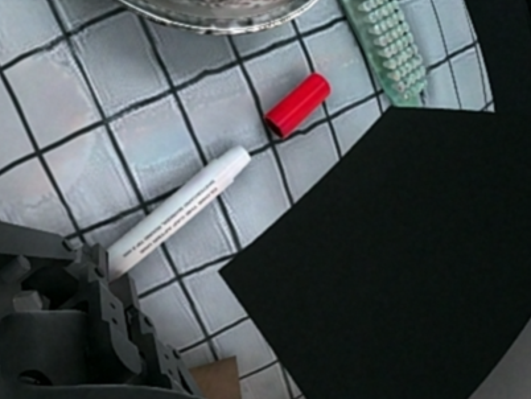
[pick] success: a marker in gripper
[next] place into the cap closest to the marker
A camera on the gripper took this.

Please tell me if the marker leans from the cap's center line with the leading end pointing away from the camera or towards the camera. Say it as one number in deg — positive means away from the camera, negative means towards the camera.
5
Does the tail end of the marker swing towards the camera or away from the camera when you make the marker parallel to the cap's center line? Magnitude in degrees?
Away, 5°
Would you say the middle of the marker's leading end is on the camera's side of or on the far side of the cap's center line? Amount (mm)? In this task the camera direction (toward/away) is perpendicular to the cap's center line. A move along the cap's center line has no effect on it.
Hard to tell from this view: somewhere between 4 mm to the camera's side and 8 mm to the far side. A closer look or another angle would help.
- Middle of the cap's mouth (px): [273, 127]
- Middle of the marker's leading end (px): [244, 151]
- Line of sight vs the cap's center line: 75°
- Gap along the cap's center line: 20 mm
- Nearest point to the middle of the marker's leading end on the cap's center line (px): [245, 152]
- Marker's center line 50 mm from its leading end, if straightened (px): [169, 215]
